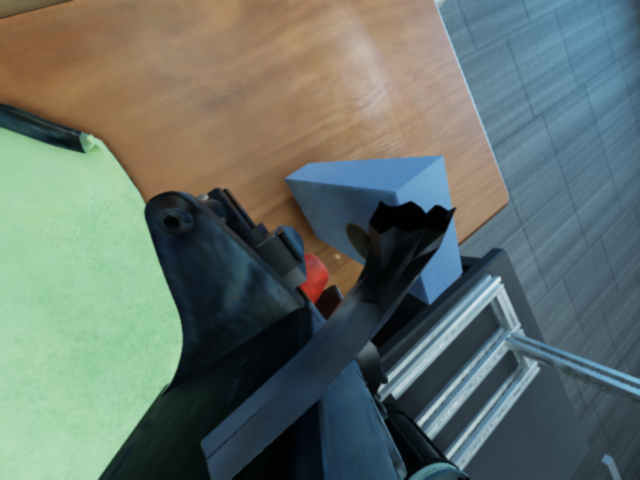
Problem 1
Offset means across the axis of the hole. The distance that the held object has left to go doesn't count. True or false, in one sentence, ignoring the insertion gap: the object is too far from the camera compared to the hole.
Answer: False, it is not too far from the camera.
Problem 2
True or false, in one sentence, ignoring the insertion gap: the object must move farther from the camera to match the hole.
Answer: True, it must move farther from the camera.
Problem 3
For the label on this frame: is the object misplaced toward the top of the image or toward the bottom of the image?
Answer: Top
